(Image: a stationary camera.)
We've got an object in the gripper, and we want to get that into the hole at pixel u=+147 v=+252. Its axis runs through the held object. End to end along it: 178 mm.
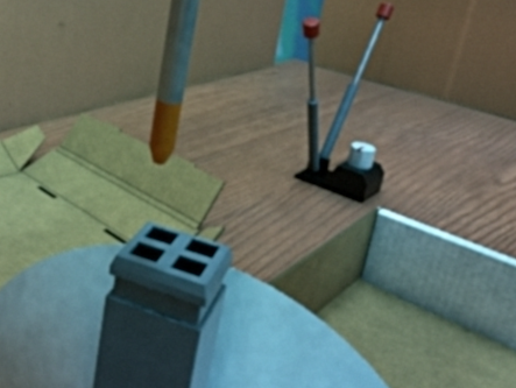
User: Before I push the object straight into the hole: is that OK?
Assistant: No. Tilt the object's rear end 3.6 deg away from the viewer, pivoting on its bottom. Shift the object 7 mm toward the viewer. Then push it straight in.
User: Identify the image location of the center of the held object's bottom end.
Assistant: (159, 162)
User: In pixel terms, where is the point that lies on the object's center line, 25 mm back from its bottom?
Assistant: (177, 44)
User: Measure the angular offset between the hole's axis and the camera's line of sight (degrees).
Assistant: 60.1 deg
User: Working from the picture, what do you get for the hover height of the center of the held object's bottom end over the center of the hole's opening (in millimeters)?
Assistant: 17 mm
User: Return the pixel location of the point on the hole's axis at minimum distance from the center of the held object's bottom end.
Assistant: (158, 175)
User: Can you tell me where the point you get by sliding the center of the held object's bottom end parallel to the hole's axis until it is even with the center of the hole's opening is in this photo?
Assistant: (148, 236)
